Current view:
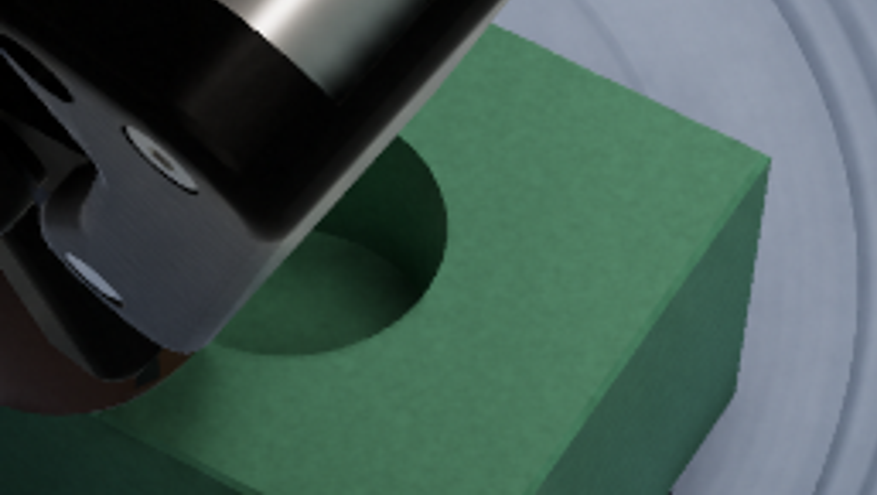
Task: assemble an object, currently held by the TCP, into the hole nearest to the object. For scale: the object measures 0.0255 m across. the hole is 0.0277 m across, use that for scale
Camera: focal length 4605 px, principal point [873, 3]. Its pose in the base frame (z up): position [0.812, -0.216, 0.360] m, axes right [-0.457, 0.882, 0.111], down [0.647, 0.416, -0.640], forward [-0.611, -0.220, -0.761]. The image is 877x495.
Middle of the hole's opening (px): [286, 224]
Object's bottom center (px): [85, 286]
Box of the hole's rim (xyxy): [122, 98, 447, 356]
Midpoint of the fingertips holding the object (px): [48, 192]
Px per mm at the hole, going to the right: 11.7
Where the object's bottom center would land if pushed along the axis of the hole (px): [86, 323]
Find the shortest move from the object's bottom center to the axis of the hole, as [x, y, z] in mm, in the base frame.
[-17.7, 8.6, 0.0]
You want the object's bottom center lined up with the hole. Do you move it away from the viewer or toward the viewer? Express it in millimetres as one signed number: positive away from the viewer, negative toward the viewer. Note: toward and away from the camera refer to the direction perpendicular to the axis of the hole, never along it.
10.2
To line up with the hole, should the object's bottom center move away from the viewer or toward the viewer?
Away
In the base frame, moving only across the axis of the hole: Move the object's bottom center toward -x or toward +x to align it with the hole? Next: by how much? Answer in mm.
17.7 mm -x
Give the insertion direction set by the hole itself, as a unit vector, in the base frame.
[0.00, 0.00, -1.00]
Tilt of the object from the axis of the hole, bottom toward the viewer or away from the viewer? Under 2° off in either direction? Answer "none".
Away
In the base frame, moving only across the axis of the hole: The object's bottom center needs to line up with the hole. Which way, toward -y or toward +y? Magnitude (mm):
8.6 mm +y
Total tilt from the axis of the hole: 15°
